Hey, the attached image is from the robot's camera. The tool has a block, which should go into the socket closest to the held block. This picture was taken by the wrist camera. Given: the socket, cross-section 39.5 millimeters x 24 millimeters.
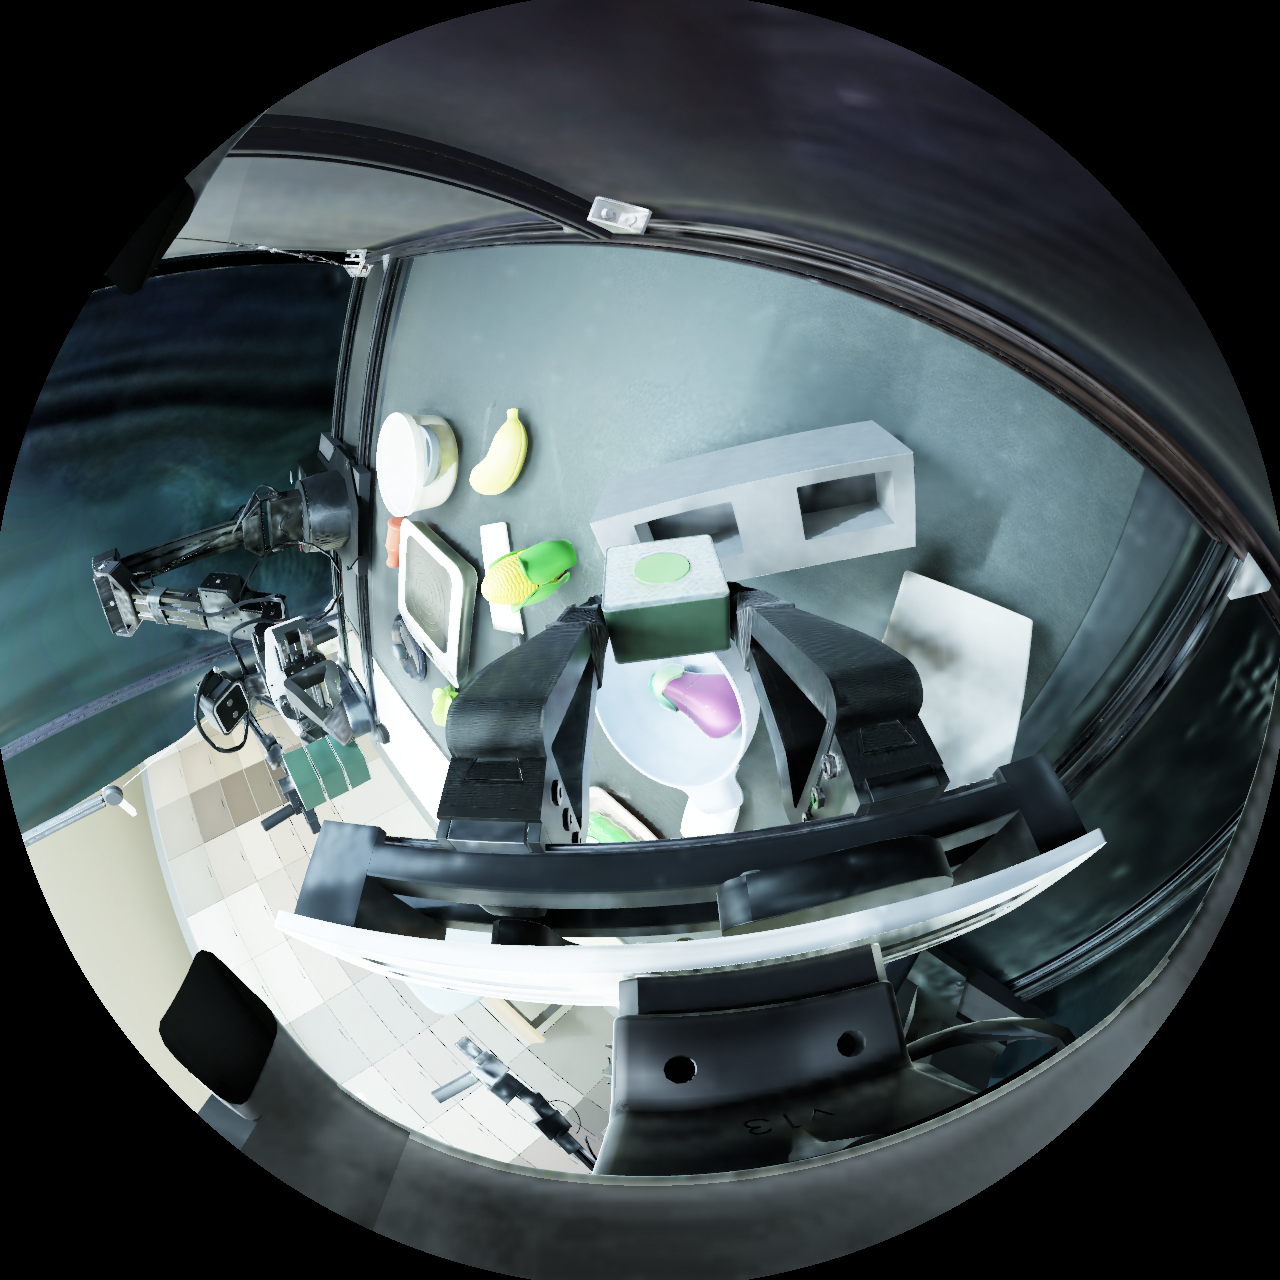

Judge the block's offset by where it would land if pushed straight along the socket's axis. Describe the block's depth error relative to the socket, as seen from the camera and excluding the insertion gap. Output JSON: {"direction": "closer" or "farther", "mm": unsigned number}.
{"direction": "farther", "mm": 2}
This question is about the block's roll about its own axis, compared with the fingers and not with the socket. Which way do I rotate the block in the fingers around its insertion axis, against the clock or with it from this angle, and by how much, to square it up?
With the clock, 5°
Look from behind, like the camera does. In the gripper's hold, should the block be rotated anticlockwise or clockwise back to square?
It should be rotated clockwise by 5 degrees.
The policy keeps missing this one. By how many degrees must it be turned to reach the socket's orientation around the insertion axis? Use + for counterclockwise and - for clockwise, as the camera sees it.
11°
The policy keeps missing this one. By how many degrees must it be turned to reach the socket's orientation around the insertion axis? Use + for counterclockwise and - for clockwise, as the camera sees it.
11°
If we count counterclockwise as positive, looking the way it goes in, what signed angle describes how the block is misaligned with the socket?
-11°
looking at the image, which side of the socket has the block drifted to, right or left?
left
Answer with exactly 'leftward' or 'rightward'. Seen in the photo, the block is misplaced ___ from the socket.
leftward
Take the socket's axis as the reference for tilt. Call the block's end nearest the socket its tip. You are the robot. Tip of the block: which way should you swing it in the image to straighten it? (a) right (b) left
a
